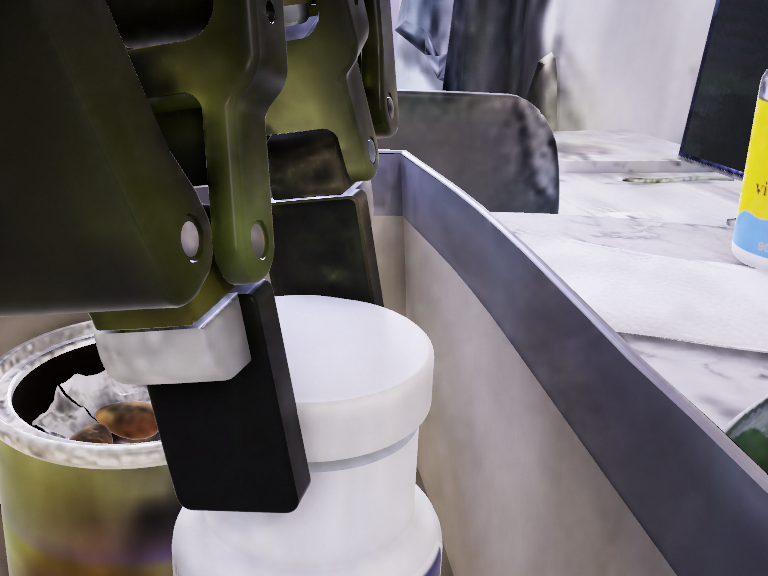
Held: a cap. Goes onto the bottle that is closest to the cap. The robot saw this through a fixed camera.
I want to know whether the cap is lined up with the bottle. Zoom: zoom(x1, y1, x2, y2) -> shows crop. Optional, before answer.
zoom(110, 106, 580, 576)
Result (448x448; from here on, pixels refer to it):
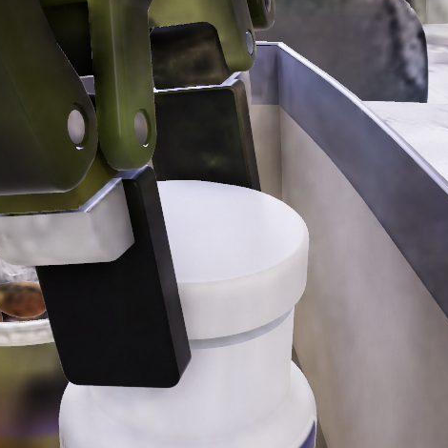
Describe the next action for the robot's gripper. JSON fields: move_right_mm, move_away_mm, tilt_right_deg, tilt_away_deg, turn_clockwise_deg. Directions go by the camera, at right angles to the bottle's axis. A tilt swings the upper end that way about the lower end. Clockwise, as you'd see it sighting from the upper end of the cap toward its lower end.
{"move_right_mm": 0.8, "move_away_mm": -1.5, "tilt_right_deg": 0, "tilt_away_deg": 1, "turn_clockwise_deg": 0}
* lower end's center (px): (186, 273)
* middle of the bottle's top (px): (190, 290)
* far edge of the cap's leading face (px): (187, 222)
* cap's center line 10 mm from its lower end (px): (187, 227)
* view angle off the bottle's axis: 61.0°
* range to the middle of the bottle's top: 15.9 cm
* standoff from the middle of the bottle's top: 3.0 mm
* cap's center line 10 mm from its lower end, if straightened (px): (187, 227)
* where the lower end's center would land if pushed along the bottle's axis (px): (186, 287)
